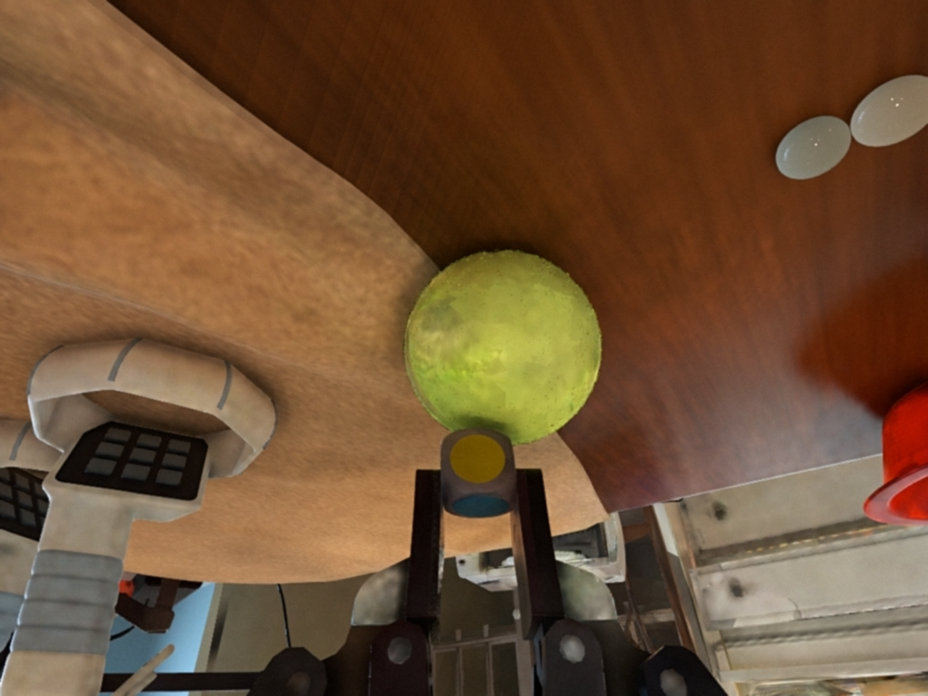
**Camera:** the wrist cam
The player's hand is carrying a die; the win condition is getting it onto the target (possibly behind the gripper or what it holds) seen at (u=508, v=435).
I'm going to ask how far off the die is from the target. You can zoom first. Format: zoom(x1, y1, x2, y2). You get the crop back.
zoom(350, 350, 540, 540)
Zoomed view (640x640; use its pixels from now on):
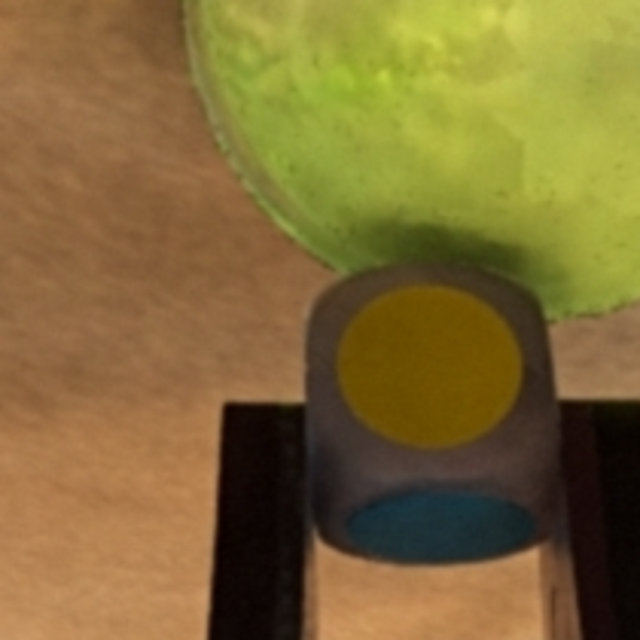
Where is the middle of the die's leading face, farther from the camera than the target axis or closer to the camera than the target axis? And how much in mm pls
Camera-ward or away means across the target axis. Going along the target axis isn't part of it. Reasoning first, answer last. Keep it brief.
Leading end at (423, 312), target at (534, 288)
Gap along the axis ≈ 2.7 mm
Pushed straight on, it lands at (422, 284)
Its miss has a component of 10.2 px closer to the camera
Scale that way ≈ 5.1 px/mm
Offset = 10.2 / 5.1 = 2.0 mm
=> Closer, 2.0 mm
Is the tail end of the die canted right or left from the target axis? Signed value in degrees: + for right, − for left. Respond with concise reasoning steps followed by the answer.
Leading end at (423, 312)
10 mm back along its center line: (428, 420)
If it were straight, that would be at (428, 422)
The difference has a component of 0.3 px left
At about 11.98 px/mm, that's 0.3 / 11.98 = 0.0 mm
Its tail end leans asin(0.0 / 10) = 0° that way
=> 0
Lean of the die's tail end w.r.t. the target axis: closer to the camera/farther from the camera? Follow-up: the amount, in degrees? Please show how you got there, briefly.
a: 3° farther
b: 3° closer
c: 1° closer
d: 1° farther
Leading end at (423, 312)
10 mm back along its center line: (428, 420)
If it were straight, that would be at (428, 422)
The difference has a component of 2.4 px closer to the camera
At about 4.66 px/mm, that's 2.4 / 4.66 = 0.5 mm
Its tail end leans asin(0.5 / 10) = 3° that way, so its leading end points farther from the camera
=> b
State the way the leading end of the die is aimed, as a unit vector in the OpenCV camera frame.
[-0.02, -0.77, 0.63]
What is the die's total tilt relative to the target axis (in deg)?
3°
